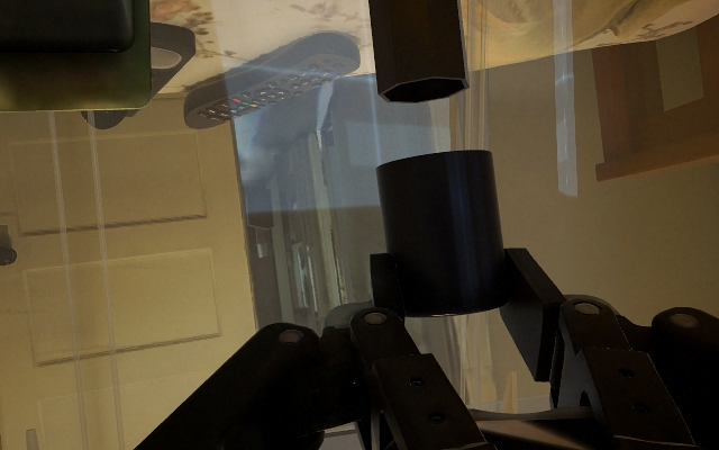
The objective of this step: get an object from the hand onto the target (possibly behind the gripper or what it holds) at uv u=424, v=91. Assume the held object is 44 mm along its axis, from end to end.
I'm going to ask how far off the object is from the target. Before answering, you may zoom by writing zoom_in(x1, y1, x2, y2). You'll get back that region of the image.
zoom_in(180, 0, 610, 430)
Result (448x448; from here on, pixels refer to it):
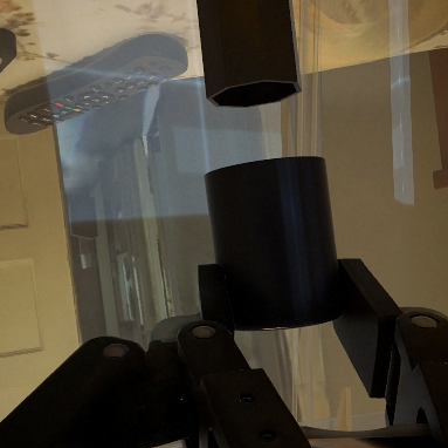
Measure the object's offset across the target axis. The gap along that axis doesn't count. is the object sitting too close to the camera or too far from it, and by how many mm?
too close to the camera, 6.8 mm
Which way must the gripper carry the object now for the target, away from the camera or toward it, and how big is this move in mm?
Away from the camera, 6.8 mm.
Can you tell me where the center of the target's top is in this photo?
(254, 95)
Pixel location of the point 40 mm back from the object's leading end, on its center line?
(281, 308)
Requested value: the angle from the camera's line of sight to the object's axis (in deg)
83°
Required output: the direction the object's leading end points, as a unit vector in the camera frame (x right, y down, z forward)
[-0.12, -0.99, 0.03]
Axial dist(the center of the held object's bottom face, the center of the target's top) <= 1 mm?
no
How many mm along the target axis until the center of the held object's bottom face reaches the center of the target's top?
23.0 mm
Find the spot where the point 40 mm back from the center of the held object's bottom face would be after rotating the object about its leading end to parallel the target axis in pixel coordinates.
(279, 308)
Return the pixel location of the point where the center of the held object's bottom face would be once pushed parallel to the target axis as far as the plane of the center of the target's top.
(255, 88)
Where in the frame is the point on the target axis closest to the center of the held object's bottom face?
(263, 171)
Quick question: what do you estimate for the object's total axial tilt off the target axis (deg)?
1°
